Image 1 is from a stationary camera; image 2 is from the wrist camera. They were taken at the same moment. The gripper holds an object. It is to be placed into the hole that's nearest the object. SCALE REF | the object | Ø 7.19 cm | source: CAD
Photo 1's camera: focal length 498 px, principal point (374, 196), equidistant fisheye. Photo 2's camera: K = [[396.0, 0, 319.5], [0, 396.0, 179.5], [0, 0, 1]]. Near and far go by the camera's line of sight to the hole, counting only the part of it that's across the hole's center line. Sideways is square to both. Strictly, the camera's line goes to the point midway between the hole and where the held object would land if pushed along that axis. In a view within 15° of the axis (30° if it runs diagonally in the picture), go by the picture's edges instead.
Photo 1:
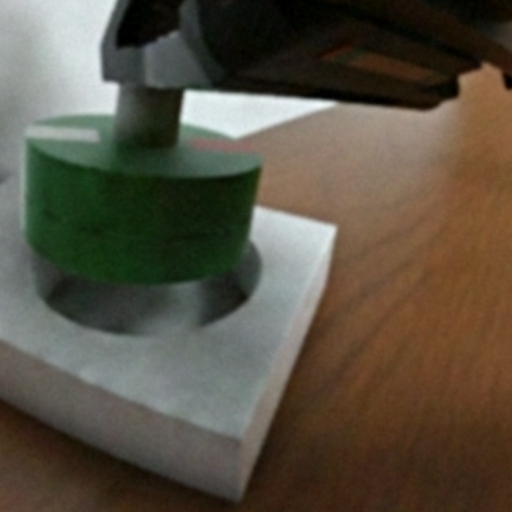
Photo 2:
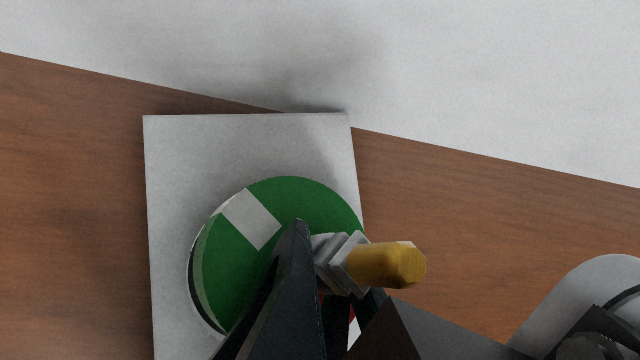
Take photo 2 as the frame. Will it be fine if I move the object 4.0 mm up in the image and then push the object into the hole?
No. That move goes the wrong way. Tilt the object's back end 8° left, pivoting on its leading end. Shift the object 4.0 mm down in the image. Then guide it straight in.
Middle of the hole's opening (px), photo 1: (145, 256)
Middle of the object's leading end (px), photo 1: (136, 228)
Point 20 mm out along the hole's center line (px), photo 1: (144, 198)
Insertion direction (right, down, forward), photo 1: [-0.20, 0.90, 0.38]
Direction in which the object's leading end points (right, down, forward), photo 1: [-0.23, 0.94, 0.26]
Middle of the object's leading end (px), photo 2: (272, 262)
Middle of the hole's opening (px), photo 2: (268, 270)
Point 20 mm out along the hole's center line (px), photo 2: (275, 272)
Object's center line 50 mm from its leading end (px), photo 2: (316, 263)
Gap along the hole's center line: 8.2 mm
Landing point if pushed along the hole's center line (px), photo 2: (269, 262)
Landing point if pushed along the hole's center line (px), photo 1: (136, 250)
